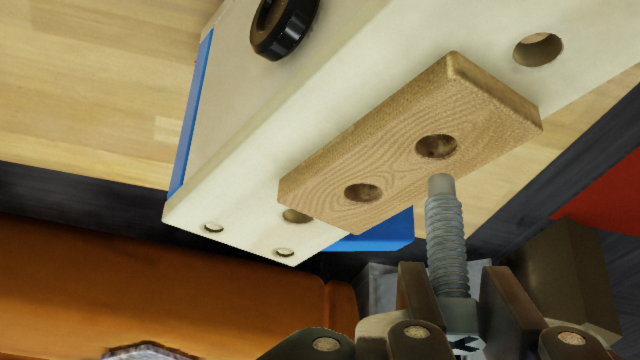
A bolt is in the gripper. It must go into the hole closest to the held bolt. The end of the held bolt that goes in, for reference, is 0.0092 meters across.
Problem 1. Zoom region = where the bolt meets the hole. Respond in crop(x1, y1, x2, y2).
crop(330, 90, 540, 300)
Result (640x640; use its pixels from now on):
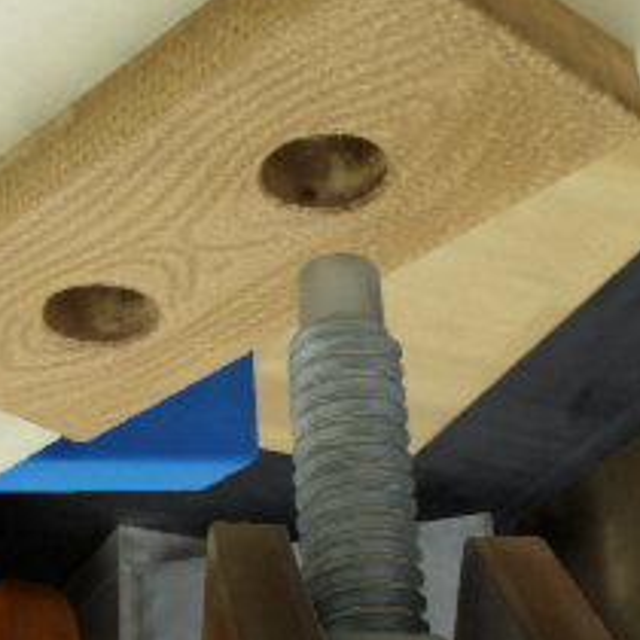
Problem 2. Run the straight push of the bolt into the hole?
No. Move the bolt 1.8 mm toward the viewer. Then slide it straight in.
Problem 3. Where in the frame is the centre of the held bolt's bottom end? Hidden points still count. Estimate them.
(337, 273)
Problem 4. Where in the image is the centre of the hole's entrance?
(324, 174)
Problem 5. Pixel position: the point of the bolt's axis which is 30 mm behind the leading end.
(359, 542)
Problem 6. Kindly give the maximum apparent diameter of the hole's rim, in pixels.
128 px
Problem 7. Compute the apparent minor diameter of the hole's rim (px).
74 px
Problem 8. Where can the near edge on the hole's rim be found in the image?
(321, 136)
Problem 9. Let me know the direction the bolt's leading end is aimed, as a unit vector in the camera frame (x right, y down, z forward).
[0.04, -0.83, 0.55]
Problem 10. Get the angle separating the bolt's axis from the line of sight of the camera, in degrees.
57 degrees
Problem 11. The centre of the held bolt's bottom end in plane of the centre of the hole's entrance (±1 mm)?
No
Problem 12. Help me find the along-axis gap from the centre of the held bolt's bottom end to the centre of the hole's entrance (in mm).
11.2 mm
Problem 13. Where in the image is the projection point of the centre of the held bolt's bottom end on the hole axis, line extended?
(332, 263)
